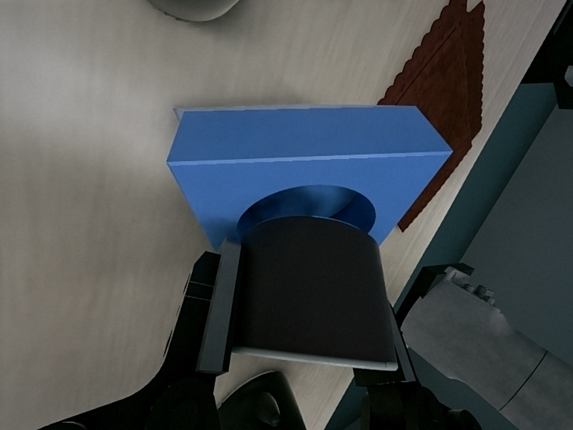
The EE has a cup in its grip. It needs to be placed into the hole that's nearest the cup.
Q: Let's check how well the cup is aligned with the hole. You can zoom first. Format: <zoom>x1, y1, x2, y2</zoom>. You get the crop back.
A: <zoom>120, 130, 380, 390</zoom>
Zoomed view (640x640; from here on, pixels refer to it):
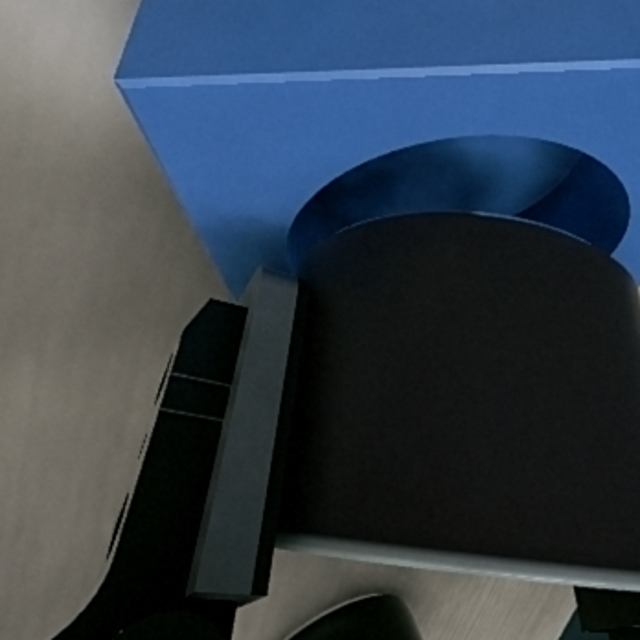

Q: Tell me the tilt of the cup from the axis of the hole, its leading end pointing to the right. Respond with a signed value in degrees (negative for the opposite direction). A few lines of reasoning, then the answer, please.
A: Leading end at (460, 289)
30 mm back along its center line: (450, 478)
If it were straight, that would be at (489, 476)
The difference has a component of 39.6 px to the left
At about 6.91 px/mm, that's 39.6 / 6.91 = 5.7 mm
Its tail end leans asin(5.7 / 30) = 11° that way, so its leading end points to the right
Answer: 11

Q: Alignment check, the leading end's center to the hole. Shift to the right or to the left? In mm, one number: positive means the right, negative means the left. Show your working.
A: Leading end at (460, 289), hole at (457, 253)
Gap along the axis ≈ 7.3 mm
Pushed straight in, it lands at (455, 253)
Its miss has a component of 2.5 px to the left
Scale that way ≈ 5.47 px/mm
Offset = 2.5 / 5.47 = 0.5 mm
Answer: 0.5

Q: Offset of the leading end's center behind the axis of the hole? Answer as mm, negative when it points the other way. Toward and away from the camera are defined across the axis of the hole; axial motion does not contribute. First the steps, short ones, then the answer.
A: Leading end at (460, 289), hole at (457, 253)
Gap along the axis ≈ 7.3 mm
Pushed straight in, it lands at (455, 253)
Its miss has a component of 0.0 px away from the viewer
Scale that way ≈ 2.79 px/mm
Offset = 0.0 / 2.79 = 0.0 mm
Answer: 0.0

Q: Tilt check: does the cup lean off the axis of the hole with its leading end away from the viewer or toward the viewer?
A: Toward

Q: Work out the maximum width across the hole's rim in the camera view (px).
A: 348 px

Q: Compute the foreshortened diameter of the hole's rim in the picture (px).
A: 183 px

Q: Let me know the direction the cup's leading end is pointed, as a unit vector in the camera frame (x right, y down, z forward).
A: [0.10, -0.85, 0.52]

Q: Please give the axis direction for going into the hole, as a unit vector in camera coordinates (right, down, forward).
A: [-0.09, -0.81, 0.58]

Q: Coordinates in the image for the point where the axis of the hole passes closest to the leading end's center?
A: (463, 288)

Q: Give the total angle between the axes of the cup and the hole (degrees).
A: 11°
